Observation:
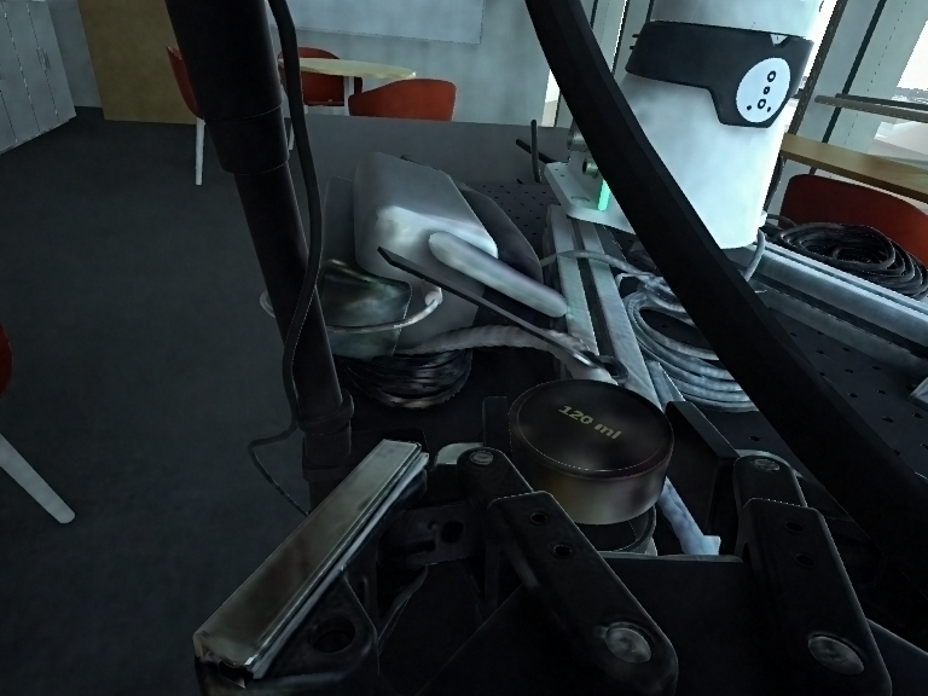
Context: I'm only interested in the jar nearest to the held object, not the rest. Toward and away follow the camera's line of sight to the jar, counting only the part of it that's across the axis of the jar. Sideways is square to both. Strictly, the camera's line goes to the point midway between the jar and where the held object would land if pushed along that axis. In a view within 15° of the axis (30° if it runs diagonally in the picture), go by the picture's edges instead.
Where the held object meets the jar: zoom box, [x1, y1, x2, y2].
[430, 320, 760, 650]
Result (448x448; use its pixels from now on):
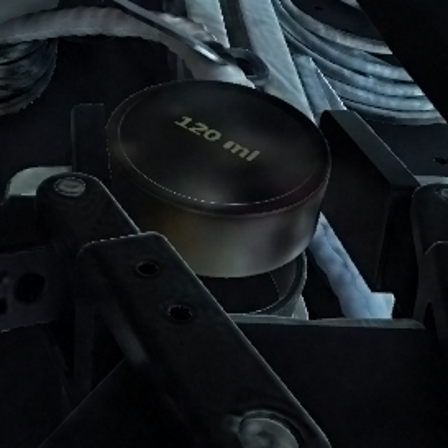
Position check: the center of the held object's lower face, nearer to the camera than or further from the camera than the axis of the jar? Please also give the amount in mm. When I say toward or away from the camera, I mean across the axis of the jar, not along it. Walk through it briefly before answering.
Lower end at [207, 196], jar at [211, 239]
Gap along the axis ≈ 15.0 mm
Pushed straight on, it lands at [194, 243]
Its miss has a component of 9.6 px nearer to the camera
Scale that way ≈ 2.95 px/mm
Offset = 9.6 / 2.95 = 3.3 mm
Answer: 3.3 mm nearer
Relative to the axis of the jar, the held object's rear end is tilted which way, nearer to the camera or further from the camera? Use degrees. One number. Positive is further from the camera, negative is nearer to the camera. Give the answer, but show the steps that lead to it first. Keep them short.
If it were straight, the held object would be seen about 50° from end-on
It's seen about 51° from end-on
Its rear end leans 51 - 50 = 1° further from the camera, so its lower end points nearer to the camera
Answer: 1
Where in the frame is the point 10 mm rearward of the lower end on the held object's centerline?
[212, 161]
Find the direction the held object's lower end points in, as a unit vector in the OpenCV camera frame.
[-0.01, 0.88, 0.47]
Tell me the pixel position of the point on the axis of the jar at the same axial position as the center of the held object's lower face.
[224, 192]
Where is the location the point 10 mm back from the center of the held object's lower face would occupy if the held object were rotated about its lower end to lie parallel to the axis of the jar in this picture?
[216, 162]
